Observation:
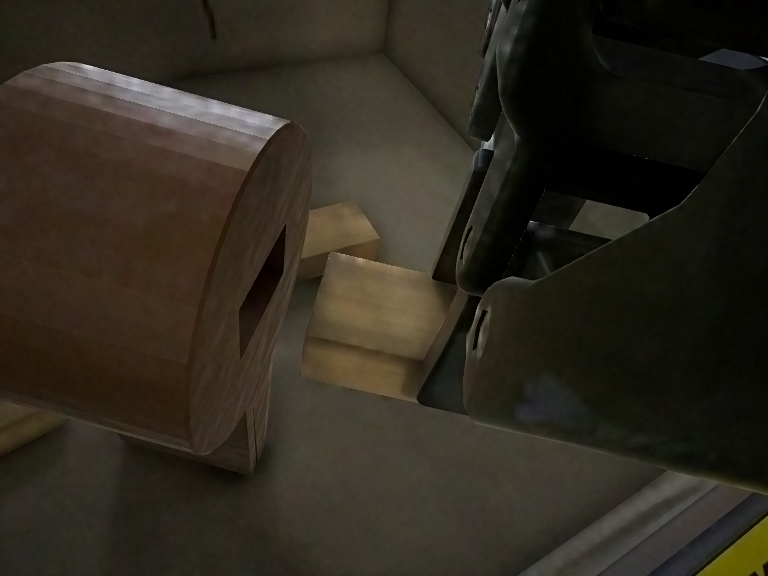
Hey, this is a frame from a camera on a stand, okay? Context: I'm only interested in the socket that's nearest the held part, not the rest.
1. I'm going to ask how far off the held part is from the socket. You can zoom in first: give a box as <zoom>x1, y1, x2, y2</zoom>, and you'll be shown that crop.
<zoom>180, 140, 490, 450</zoom>
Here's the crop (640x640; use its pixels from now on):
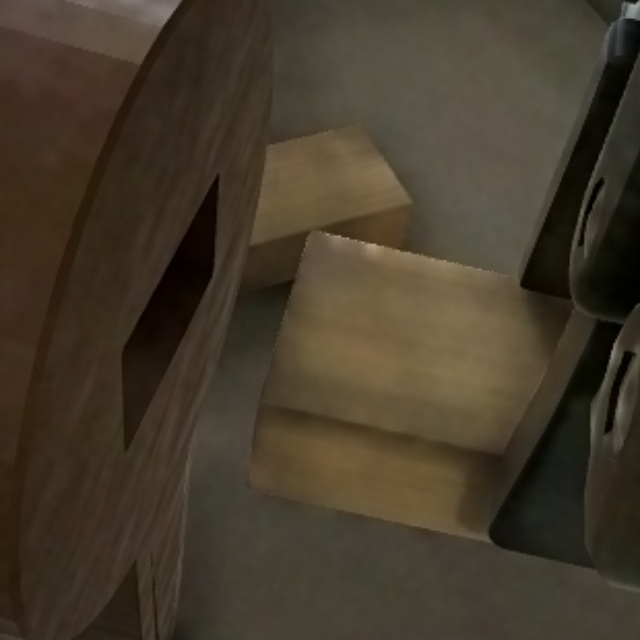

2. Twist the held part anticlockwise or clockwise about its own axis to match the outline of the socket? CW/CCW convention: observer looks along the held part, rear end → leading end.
anticlockwise

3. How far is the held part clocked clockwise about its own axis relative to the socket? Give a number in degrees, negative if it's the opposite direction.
2

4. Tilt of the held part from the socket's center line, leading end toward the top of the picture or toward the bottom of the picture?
down

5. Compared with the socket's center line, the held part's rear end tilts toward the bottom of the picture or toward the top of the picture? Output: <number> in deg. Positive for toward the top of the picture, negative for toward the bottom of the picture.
3

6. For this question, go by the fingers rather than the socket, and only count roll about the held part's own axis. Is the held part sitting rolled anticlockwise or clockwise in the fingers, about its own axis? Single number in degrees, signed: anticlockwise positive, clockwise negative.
-5

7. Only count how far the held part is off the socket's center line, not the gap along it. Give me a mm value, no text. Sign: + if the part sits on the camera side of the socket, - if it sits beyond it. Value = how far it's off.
-2.7

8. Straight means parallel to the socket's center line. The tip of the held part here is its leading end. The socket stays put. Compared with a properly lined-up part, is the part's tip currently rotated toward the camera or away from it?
The tip is rotated 3° toward the camera.

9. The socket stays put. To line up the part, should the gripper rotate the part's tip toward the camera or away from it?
Rotate the tip 3° away from the camera.

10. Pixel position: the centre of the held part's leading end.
[278, 354]

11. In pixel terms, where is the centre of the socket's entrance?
[173, 308]

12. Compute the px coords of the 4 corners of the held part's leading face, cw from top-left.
[310, 226], [294, 318], [243, 491], [257, 401]

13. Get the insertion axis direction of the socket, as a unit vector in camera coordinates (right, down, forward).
[-0.96, -0.27, 0.00]

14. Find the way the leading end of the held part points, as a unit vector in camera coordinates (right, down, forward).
[-0.97, -0.23, -0.06]

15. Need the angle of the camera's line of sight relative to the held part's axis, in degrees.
86°

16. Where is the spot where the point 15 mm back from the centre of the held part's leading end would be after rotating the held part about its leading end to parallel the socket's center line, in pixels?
[414, 392]

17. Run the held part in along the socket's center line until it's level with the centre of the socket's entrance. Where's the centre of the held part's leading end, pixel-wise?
[174, 325]
